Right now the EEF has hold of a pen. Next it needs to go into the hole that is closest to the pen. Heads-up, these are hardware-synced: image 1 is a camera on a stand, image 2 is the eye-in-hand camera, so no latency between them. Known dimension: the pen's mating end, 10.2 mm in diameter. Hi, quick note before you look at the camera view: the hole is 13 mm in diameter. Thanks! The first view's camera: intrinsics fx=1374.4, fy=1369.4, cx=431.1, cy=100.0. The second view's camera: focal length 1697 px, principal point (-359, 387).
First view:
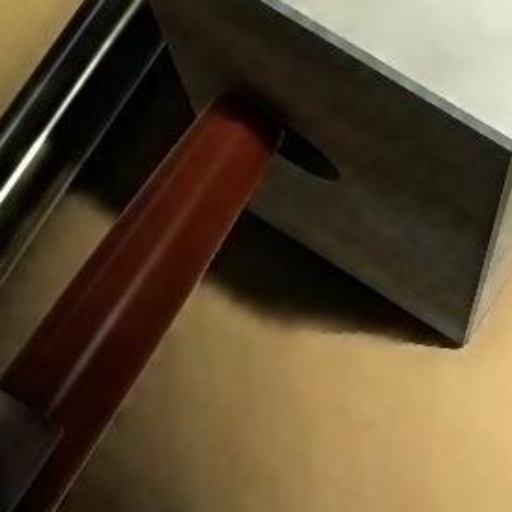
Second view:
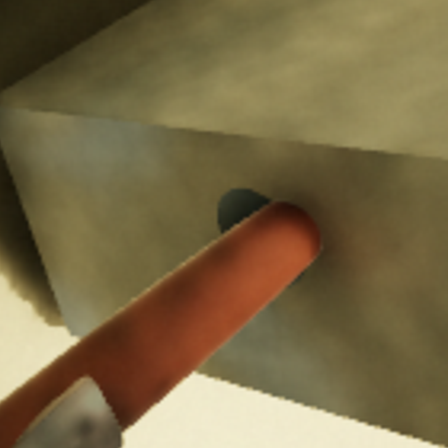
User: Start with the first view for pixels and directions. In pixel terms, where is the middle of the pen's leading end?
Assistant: (253, 112)

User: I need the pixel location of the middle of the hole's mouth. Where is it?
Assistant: (287, 143)

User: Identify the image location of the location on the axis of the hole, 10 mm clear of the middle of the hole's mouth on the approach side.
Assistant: (230, 223)

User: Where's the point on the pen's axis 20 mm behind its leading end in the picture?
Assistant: (135, 284)

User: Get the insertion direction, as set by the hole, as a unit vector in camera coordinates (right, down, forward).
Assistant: [0.54, -0.79, 0.30]

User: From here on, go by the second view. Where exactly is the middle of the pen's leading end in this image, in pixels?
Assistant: (295, 227)

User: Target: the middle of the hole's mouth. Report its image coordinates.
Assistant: (260, 238)

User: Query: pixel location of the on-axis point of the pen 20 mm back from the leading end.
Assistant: (170, 329)

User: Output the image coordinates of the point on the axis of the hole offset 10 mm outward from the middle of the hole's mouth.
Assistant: (195, 281)

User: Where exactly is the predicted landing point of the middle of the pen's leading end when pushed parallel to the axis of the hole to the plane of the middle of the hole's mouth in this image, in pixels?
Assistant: (300, 224)

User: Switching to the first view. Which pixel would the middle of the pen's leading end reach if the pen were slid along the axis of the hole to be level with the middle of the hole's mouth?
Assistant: (257, 105)

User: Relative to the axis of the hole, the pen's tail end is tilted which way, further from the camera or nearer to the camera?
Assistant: nearer

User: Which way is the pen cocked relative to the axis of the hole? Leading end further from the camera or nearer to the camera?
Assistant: further

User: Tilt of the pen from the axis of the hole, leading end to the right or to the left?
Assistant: left

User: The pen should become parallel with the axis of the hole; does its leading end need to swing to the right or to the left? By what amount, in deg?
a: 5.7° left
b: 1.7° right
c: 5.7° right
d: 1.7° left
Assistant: b

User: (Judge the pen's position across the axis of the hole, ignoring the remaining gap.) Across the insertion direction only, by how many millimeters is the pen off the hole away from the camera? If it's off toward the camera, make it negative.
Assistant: -6.1 mm

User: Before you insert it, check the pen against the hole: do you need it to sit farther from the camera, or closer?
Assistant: Farther

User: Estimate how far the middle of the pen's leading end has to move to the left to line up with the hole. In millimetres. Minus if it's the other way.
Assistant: -4.6

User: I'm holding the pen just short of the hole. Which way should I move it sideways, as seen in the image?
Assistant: Right.
